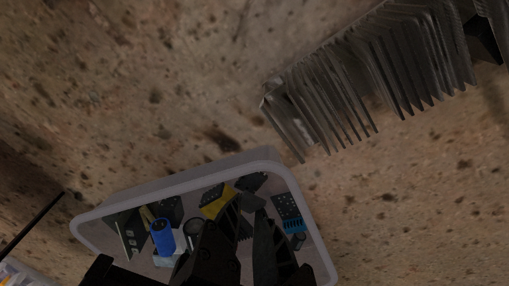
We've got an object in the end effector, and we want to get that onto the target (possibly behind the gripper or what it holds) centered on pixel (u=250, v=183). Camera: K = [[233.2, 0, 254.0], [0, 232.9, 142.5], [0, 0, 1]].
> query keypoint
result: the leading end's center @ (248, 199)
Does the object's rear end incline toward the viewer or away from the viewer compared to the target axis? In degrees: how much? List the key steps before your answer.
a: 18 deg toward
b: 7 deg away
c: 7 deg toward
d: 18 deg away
If it were straight, the object would be seen about 47° from end-on
It's seen about 65° from end-on
Its rear end leans 65 - 47 = 18° away from the viewer, so its leading end points toward the viewer
Answer: d

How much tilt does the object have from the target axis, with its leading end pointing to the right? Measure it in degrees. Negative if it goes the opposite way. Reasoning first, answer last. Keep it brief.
Leading end at (248, 199)
10 mm back along its center line: (245, 211)
If it were straight, that would be at (247, 209)
The difference has a component of 2.0 px to the left
At about 1.29 px/mm, that's 2.0 / 1.29 = 1.6 mm
Its rear end leans asin(1.6 / 10) = 9° that way, so its leading end points to the right
Answer: 9

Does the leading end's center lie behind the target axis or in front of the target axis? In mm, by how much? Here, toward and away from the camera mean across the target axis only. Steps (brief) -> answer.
Leading end at (248, 199), target at (250, 183)
Gap along the axis ≈ 18.2 mm
Pushed straight on, it lands at (250, 184)
Its miss has a component of 1.4 px away from the viewer
Scale that way ≈ 0.85 px/mm
Offset = 1.4 / 0.85 = 1.6 mm
Answer: 1.6 mm behind

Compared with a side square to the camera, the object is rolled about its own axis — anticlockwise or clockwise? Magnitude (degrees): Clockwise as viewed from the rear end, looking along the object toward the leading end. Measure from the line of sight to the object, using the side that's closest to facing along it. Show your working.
Across its leading end, its midline runs from (238, 194) to (258, 204)
Square to the camera, that would run from (237, 196) to (260, 203)
So it's rolled about 21° clockwise
Answer: 21 deg clockwise

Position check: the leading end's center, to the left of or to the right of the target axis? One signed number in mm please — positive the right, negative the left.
0.3

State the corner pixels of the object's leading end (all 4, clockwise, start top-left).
(232, 199), (245, 189), (266, 200), (251, 208)

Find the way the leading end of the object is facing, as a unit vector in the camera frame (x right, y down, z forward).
[0.25, -0.74, 0.62]
